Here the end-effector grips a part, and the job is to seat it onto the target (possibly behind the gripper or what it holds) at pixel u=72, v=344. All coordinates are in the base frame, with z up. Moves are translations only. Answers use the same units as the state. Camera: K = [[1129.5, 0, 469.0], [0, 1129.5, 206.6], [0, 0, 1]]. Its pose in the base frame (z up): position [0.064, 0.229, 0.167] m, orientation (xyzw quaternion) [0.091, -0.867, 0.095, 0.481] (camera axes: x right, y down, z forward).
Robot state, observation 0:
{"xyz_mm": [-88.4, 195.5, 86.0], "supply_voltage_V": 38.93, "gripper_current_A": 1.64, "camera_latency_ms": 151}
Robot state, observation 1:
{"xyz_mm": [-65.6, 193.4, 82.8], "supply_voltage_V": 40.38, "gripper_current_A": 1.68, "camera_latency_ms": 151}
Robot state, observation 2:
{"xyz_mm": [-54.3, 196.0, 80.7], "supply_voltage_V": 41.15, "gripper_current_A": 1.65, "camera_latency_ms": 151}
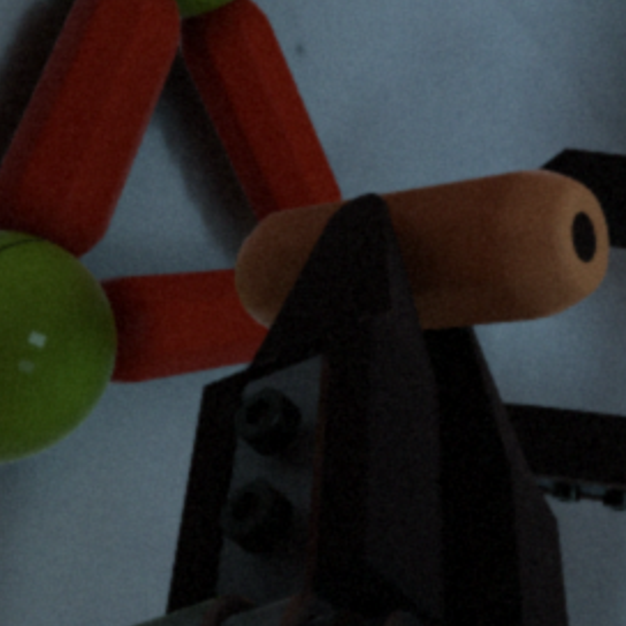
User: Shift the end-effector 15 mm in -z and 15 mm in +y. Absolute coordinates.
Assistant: [-54.3, 211.0, 65.7]
